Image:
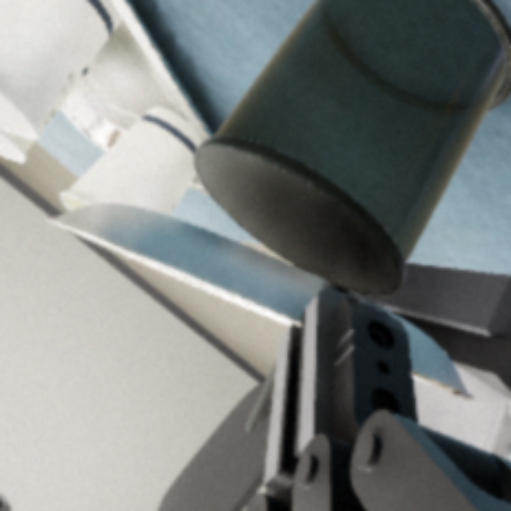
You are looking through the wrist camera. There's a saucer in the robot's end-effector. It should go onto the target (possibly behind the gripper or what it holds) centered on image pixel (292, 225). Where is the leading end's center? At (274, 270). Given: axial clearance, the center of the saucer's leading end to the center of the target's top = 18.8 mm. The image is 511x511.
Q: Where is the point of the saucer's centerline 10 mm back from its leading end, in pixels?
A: (261, 300)
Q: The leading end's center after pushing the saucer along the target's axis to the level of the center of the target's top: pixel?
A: (304, 223)
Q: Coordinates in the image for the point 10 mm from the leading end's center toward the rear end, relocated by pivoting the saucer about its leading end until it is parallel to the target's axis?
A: (257, 296)
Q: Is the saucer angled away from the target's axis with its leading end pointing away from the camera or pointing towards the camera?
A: Towards
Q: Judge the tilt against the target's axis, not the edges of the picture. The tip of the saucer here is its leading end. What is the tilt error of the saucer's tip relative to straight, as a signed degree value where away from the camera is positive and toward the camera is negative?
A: -10.3°
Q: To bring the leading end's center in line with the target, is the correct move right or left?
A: Left
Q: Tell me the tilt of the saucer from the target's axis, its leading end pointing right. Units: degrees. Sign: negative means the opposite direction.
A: -10.2
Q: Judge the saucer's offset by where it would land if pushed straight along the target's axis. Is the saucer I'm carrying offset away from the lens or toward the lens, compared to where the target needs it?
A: It's offset toward the lens.
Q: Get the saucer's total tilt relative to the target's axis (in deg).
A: 14.4°
